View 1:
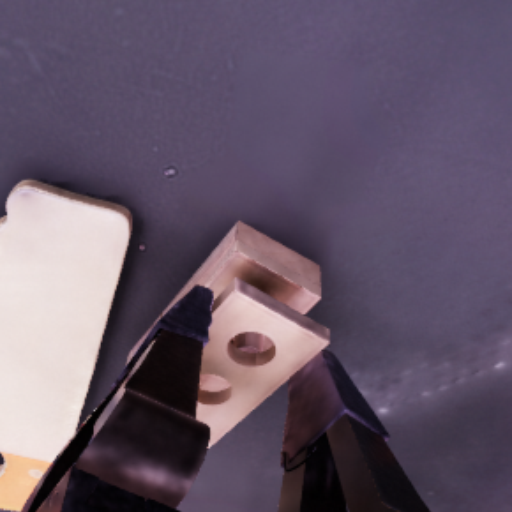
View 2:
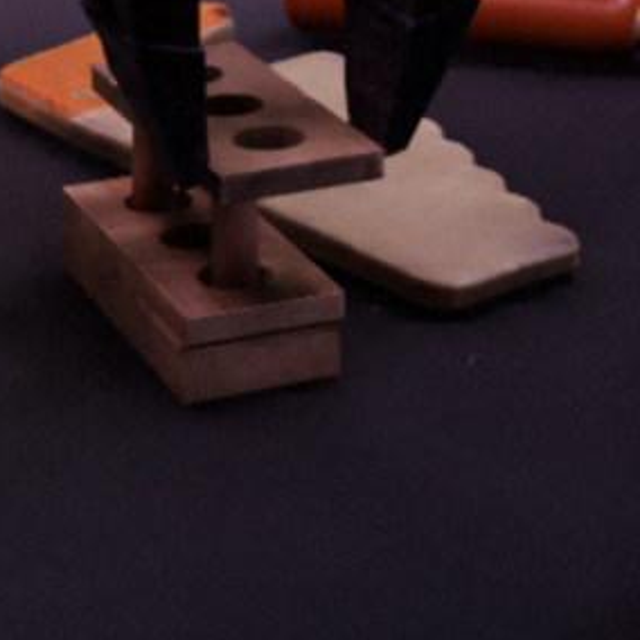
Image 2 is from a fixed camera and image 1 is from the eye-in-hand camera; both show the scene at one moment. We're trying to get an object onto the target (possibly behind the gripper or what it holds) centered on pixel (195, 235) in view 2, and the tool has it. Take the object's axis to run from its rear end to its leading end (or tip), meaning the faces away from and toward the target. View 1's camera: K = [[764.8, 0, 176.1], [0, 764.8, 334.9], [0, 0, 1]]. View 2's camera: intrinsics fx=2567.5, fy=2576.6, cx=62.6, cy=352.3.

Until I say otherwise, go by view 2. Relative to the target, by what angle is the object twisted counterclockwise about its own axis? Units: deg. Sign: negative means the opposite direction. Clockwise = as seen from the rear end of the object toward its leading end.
-1

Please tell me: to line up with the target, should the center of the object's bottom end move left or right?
Left

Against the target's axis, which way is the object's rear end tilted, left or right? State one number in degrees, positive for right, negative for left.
0

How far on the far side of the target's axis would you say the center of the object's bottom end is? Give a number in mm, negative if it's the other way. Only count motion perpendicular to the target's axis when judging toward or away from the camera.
-6.2

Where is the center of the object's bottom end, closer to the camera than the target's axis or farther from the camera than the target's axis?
Closer
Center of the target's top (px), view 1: [212, 346]
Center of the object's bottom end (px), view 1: [208, 376]
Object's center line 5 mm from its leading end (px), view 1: [207, 390]
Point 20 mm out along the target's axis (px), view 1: [206, 394]
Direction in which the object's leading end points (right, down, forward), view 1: [0.13, -0.69, 0.71]
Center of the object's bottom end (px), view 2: [229, 131]
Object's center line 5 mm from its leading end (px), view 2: [228, 104]
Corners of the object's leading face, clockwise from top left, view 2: [92, 90], [237, 68], [384, 178], [220, 206]
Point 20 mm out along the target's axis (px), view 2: [191, 130]
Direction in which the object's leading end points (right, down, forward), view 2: [0.06, 0.92, 0.39]
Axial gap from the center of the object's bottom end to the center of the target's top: 21.7 mm
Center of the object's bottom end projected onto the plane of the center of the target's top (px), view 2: [232, 246]
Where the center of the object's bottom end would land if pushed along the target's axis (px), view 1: [215, 324]
